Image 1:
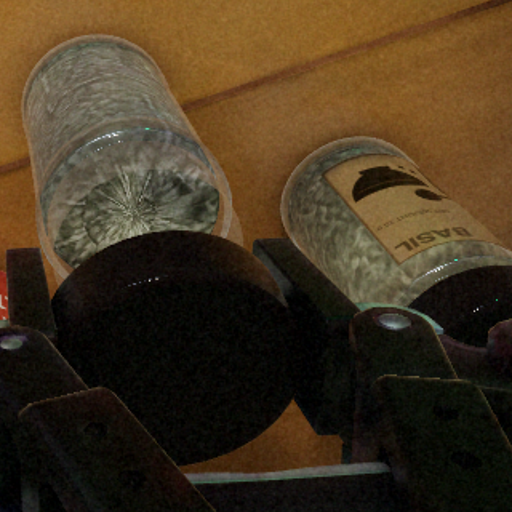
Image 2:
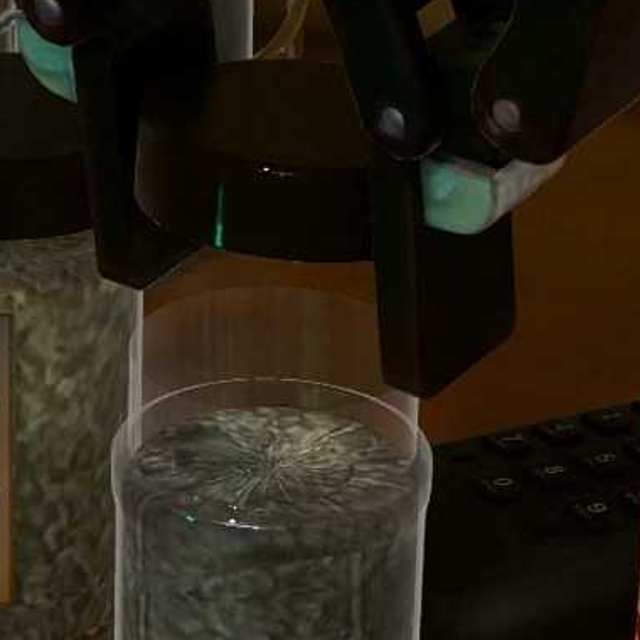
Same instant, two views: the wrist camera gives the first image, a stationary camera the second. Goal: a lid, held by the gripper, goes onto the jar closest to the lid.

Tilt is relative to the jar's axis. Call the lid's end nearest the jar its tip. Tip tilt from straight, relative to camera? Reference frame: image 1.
4° toward the camera.
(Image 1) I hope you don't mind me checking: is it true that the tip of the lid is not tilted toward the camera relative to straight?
No
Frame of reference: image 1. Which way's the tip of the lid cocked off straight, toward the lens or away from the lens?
Toward
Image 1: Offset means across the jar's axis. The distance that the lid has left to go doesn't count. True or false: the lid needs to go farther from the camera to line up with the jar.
False
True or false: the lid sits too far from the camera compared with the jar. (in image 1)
True
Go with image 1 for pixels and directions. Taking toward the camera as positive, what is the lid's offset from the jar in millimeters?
-2 mm
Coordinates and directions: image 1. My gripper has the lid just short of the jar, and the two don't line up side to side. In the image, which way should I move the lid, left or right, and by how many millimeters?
Right, 2 mm
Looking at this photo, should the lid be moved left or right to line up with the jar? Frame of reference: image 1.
It should be moved right.
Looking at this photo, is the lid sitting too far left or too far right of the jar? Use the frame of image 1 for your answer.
It's sitting too far left.
